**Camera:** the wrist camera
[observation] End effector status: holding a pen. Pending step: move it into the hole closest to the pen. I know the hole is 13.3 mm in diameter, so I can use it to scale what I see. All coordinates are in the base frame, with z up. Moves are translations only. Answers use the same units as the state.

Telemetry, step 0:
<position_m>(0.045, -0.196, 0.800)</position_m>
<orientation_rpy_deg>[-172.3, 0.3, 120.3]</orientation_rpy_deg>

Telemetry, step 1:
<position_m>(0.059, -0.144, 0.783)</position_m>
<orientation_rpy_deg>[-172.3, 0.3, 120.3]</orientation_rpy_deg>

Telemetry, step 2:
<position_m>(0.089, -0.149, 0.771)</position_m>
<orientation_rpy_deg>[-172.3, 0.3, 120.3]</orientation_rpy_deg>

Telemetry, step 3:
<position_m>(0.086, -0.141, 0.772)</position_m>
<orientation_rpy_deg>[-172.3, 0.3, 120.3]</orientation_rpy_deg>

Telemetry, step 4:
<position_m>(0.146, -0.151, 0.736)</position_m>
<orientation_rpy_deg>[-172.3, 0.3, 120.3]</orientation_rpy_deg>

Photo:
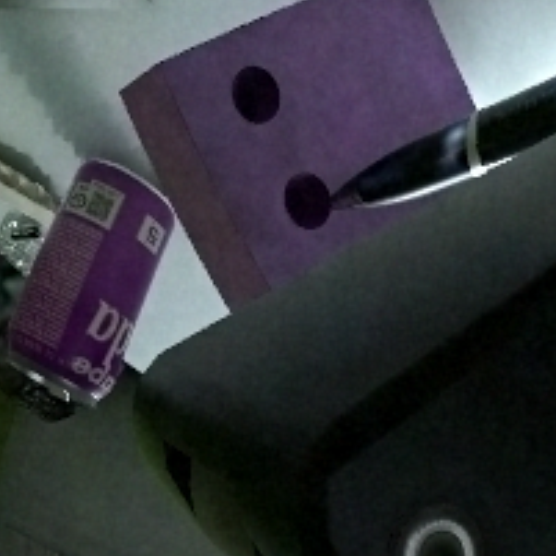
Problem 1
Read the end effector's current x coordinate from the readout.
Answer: 0.146 m
